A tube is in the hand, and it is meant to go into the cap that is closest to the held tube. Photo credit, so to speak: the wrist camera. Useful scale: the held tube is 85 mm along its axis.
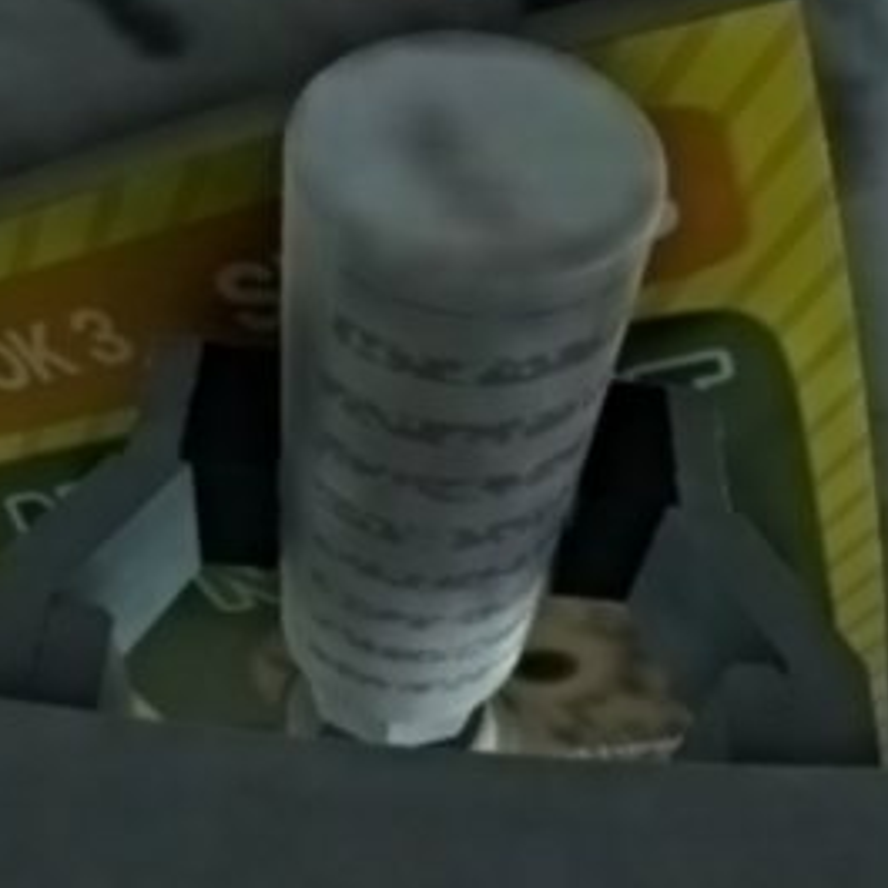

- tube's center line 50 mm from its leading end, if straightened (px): [301, 399]
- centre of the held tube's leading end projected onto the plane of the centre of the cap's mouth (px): [410, 705]
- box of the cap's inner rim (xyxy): [286, 628, 471, 789]
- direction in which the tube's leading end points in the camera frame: [-0.07, 0.64, 0.76]
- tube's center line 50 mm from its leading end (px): [435, 425]
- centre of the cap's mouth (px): [377, 705]
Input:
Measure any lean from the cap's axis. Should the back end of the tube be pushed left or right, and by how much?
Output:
Left, 13°
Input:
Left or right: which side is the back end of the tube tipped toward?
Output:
Right
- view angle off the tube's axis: 27°
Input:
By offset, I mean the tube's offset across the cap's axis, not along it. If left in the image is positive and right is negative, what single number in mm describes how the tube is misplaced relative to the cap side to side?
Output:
-4 mm
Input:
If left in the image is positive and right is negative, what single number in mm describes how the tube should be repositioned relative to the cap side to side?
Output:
+4 mm
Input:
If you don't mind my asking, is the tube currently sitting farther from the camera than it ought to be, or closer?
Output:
closer
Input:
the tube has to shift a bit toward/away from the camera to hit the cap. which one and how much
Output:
away, 2 mm
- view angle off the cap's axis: 31°
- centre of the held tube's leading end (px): [396, 666]
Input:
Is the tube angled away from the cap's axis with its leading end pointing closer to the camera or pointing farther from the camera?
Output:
farther
